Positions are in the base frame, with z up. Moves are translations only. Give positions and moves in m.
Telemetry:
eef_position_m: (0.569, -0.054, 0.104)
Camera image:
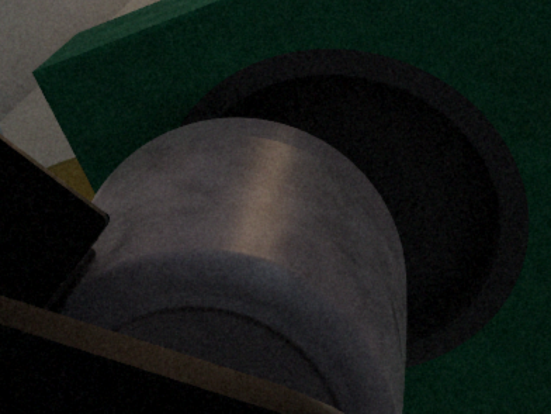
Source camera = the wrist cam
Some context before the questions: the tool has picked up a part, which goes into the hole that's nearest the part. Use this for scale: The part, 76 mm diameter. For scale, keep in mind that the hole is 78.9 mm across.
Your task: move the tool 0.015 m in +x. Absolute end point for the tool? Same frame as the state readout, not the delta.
(0.584, -0.054, 0.104)
